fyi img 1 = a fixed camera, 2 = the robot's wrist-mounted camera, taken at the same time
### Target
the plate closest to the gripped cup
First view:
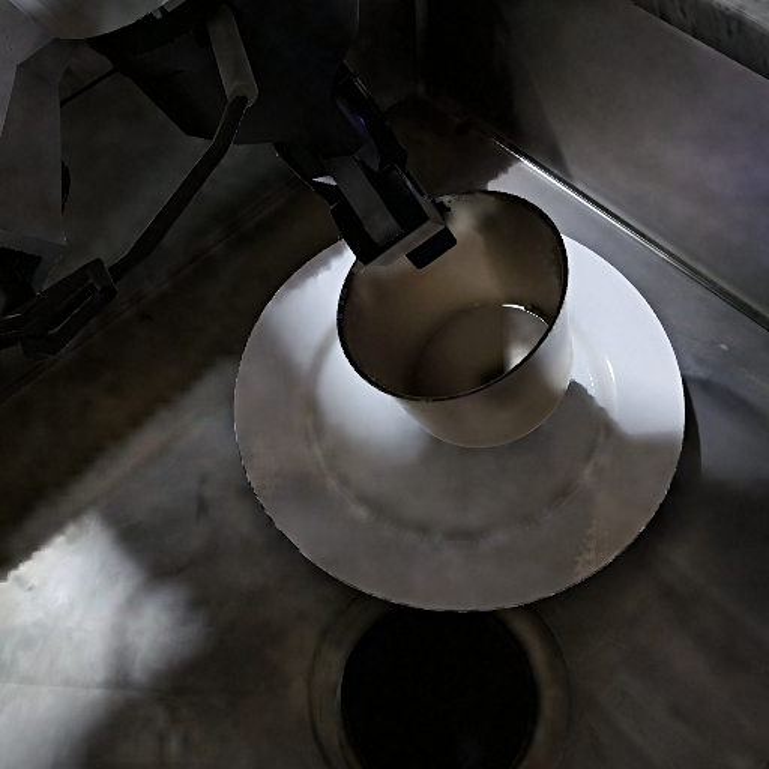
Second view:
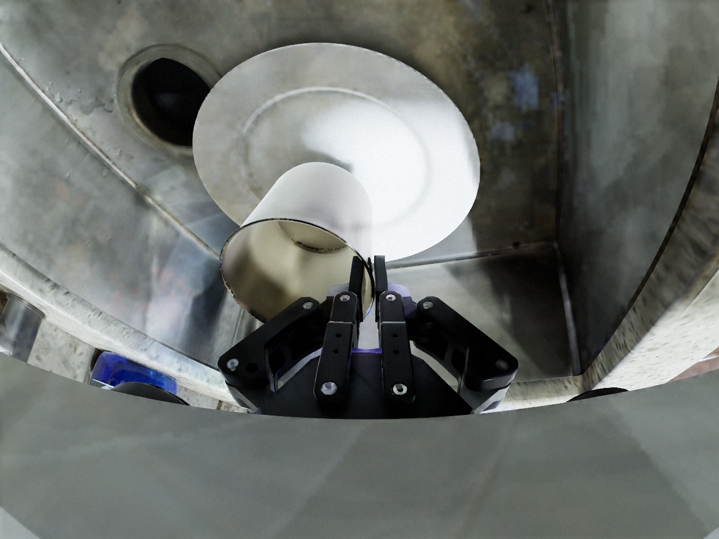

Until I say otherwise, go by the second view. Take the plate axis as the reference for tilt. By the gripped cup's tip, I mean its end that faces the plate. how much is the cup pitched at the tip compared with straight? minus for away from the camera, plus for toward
-16°
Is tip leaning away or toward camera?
away
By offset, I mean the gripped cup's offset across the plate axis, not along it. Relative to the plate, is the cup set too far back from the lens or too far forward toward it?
Too far back from the lens, 13.5 mm.
